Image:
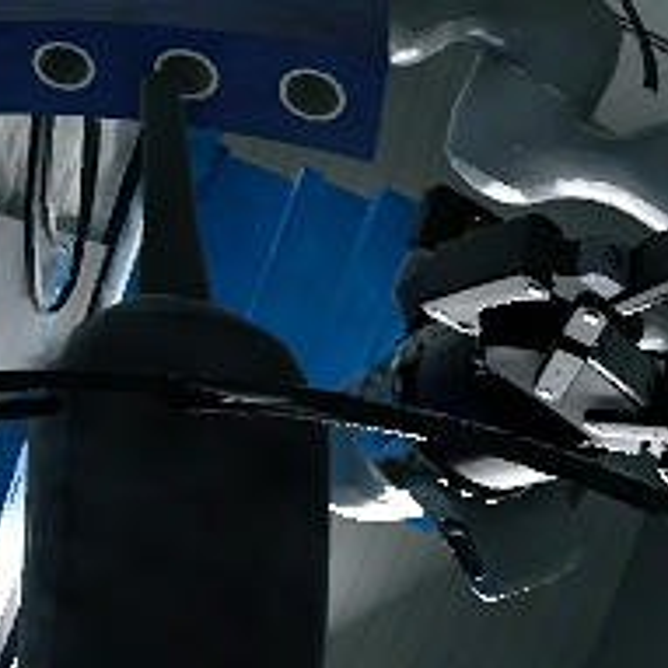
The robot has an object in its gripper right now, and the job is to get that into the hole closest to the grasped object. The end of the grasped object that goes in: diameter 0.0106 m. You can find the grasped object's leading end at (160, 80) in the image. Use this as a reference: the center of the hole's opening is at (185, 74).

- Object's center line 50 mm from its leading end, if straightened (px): (105, 203)

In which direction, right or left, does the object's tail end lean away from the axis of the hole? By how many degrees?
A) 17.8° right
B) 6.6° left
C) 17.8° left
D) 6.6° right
A
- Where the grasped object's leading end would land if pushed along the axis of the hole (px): (164, 70)
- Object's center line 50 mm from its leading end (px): (173, 264)
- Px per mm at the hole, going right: 4.9
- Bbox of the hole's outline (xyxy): [159, 53, 212, 95]
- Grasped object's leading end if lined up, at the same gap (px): (181, 85)
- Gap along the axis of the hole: 5.6 mm

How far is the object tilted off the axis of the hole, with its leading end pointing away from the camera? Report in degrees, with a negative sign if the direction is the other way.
-14.1

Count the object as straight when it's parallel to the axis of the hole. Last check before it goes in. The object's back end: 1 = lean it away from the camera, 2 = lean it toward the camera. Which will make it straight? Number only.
2
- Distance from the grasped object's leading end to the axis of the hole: 4.3 mm
